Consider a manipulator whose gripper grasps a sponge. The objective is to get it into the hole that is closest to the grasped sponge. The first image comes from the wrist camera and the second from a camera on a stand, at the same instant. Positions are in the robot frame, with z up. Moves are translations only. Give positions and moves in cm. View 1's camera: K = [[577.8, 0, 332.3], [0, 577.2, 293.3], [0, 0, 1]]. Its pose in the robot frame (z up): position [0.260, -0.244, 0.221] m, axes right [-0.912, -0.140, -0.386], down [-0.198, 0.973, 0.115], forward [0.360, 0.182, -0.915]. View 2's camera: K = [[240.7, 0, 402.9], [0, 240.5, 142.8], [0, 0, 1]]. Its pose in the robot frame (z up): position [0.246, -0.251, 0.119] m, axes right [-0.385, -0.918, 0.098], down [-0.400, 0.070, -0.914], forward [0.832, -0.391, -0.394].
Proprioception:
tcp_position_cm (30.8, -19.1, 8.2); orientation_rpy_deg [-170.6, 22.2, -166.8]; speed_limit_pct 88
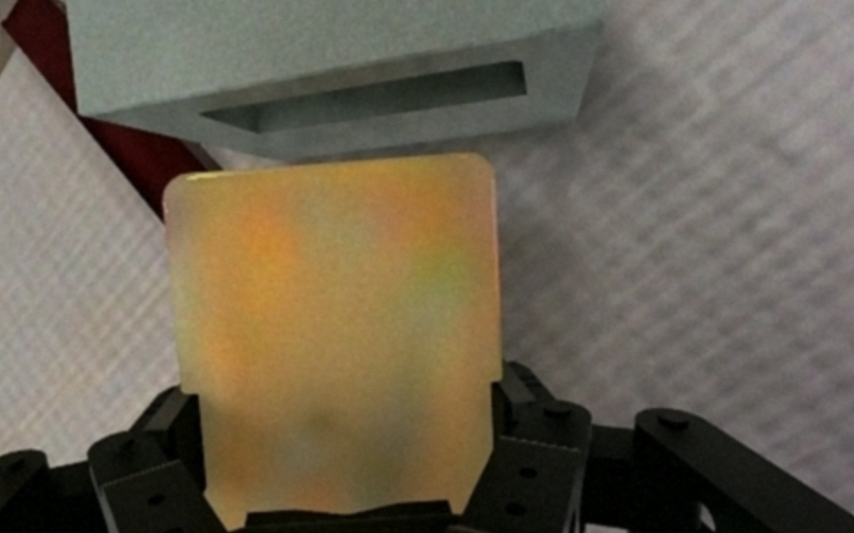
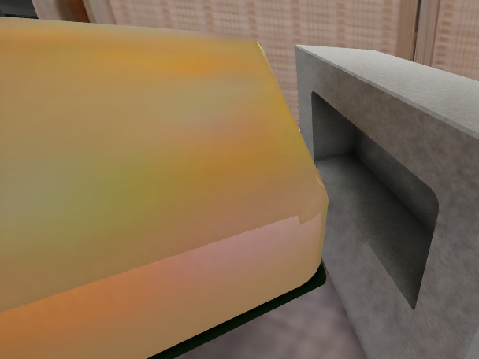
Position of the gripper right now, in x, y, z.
(30.8, -19.1, 8.2)
